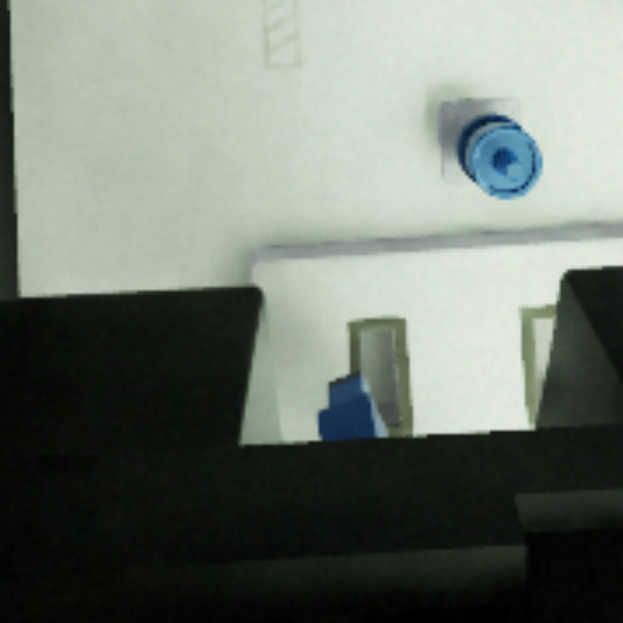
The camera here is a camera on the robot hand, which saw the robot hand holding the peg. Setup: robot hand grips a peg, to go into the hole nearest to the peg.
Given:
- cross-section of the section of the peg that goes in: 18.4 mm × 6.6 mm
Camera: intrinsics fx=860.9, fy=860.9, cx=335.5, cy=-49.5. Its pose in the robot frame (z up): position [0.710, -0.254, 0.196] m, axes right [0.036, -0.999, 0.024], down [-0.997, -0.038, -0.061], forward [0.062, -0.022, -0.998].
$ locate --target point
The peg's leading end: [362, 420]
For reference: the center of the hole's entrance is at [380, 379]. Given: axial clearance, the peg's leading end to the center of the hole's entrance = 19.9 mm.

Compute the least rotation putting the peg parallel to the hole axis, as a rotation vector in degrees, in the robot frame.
[0, 9, 0]

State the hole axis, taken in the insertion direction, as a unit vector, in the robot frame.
[0.00, 0.00, -1.00]

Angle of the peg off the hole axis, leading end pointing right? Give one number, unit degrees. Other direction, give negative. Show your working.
Leading end at [362, 420]
10 mm back along its center line: [365, 457]
If it were straight, that would be at [366, 449]
The difference has a component of 1.7 px left
At about 5.91 px/mm, that's 1.7 / 5.91 = 0.3 mm
Its back end leans asin(0.3 / 10) = 2° that way, so its leading end points right
Answer: 2

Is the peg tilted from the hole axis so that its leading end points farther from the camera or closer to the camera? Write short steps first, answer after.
If it were straight, the peg would be seen about 25° from end-on
It's seen about 34° from end-on
Its back end leans 34 - 25 = 9° farther from the camera, so its leading end points closer to the camera
Answer: Closer

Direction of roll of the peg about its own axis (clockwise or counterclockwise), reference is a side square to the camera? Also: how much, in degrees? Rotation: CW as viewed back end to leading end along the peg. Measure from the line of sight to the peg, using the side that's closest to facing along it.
18 degrees counterclockwise

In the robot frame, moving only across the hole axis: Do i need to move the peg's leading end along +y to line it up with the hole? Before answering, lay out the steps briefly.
Move right ≈ 4.4 mm, along [0.18, -0.98, 0.00]
Move farther from the camera ≈ 1.8 mm, along [-0.98, -0.18, 0.00]
y: 4.4 × -0.98 + 1.8 × -0.18 = -4.6 mm
Answer: No

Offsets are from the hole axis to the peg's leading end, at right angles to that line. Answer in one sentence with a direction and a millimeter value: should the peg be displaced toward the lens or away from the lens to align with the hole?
It should be displaced 1.8 mm away from the lens.

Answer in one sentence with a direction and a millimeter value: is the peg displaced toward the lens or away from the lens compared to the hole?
It is displaced 1.8 mm toward the lens.

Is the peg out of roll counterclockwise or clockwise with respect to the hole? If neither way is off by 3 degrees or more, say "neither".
Counterclockwise

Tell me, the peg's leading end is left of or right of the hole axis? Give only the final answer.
Left

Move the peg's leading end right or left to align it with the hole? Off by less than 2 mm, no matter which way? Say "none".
Right
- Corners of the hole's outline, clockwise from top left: [359, 331], [395, 329], [401, 426], [364, 429]
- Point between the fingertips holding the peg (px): [362, 478]
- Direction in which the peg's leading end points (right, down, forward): [-0.02, -0.09, 1.00]
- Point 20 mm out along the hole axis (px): [388, 427]
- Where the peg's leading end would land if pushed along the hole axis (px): [357, 373]
